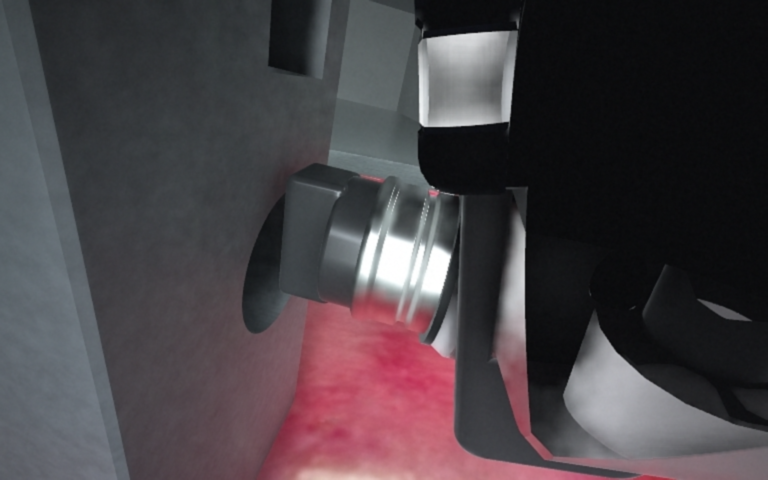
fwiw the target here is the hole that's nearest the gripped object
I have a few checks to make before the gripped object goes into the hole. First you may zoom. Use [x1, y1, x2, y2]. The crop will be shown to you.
[160, 0, 610, 450]
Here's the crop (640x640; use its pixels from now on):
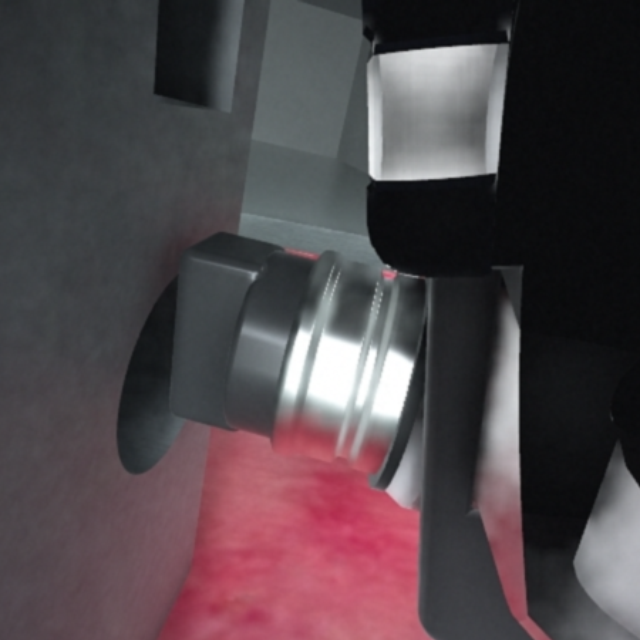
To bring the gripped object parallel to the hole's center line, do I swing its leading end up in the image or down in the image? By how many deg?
Up, 1°
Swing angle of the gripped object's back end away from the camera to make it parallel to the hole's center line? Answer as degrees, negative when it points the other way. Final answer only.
1
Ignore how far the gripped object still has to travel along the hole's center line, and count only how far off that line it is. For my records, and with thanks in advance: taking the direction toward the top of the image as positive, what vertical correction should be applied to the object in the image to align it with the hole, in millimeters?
-6 mm
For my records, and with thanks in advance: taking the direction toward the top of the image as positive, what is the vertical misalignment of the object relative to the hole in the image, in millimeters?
+6 mm
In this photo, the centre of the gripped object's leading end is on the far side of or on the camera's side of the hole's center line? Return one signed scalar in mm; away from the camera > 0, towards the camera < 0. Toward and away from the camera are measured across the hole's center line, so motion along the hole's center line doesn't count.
-6
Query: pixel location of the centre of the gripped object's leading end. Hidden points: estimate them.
(190, 321)
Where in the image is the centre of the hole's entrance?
(175, 369)
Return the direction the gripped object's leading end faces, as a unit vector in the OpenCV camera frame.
[-0.97, -0.25, 0.07]
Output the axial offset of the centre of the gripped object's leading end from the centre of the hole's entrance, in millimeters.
2 mm
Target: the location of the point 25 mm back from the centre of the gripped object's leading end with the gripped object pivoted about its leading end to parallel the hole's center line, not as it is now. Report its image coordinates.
(391, 376)
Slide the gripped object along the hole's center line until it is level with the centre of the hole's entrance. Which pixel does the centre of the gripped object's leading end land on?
(172, 316)
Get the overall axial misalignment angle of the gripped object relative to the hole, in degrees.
1°
